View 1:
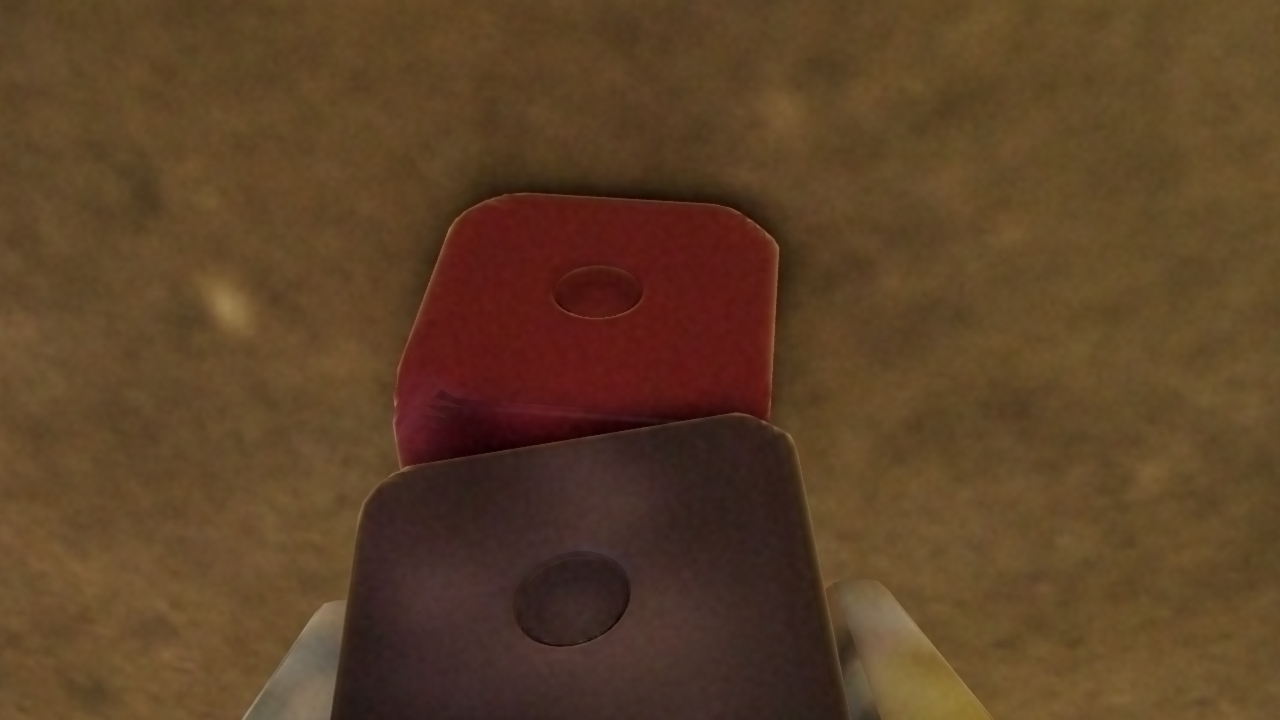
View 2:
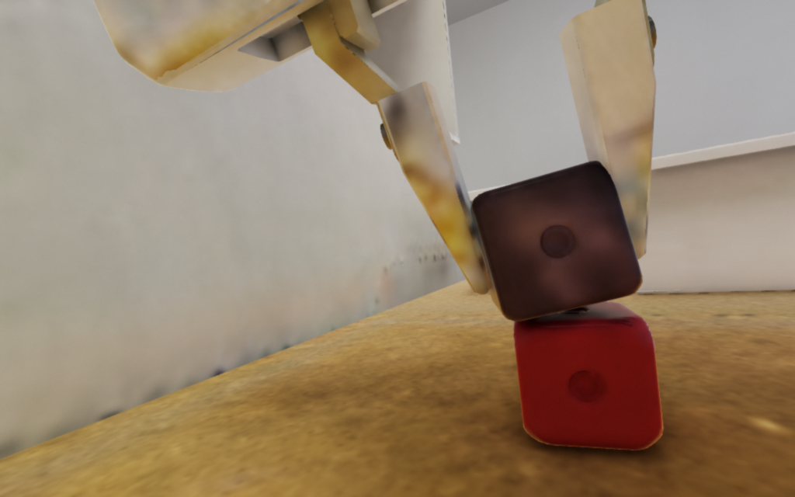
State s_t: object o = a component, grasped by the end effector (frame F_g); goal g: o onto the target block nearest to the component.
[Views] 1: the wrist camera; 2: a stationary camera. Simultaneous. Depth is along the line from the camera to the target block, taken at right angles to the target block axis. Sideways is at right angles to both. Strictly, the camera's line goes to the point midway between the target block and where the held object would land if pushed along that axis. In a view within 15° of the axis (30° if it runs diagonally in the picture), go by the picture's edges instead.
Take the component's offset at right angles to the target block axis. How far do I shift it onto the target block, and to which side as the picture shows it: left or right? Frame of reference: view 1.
3 mm to the left
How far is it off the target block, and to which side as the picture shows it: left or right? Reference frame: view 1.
3 mm to the right
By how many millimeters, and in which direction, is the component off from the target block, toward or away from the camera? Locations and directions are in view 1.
1 mm toward the camera
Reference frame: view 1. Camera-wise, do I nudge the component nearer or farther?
farther
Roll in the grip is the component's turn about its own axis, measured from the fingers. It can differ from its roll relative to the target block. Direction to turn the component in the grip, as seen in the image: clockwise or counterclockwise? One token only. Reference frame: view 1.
clockwise
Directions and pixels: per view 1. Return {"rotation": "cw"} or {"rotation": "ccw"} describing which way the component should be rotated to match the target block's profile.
{"rotation": "cw"}
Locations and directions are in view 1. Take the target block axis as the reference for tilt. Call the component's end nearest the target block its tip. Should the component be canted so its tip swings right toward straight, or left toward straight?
Right
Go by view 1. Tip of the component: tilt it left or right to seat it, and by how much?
Right by 9°
